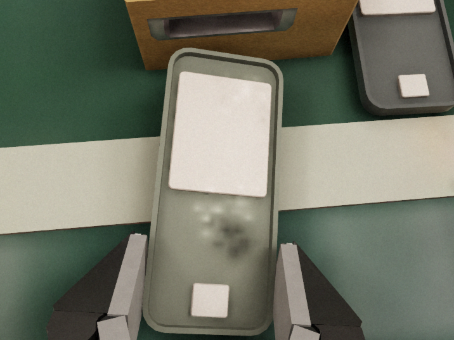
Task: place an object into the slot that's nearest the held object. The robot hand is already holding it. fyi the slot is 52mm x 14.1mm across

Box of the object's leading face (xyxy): [178, 46, 274, 70]
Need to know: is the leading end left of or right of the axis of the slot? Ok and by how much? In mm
Left, 0.5 mm
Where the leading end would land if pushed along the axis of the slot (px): (222, 30)
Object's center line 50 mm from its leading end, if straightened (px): (240, 167)
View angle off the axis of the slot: 57.4°
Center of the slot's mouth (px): (223, 24)
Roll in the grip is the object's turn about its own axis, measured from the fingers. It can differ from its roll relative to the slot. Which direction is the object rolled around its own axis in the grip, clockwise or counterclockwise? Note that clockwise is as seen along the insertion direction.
Clockwise
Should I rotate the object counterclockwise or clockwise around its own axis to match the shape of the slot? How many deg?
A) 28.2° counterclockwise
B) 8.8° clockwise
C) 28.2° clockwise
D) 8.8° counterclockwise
D
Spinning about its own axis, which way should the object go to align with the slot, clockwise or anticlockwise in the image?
It should go anticlockwise.
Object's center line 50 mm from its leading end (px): (218, 169)
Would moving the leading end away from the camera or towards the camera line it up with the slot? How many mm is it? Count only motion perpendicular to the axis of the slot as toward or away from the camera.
Towards, 4.0 mm
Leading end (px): (226, 59)
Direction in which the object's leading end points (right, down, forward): [0.06, -0.97, 0.24]
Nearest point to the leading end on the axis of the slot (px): (226, 54)
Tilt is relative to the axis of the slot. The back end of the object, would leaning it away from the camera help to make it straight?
No
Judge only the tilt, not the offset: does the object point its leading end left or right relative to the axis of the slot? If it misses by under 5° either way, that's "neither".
Right
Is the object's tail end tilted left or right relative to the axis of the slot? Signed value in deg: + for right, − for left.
-10.5
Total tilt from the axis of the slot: 10.6°
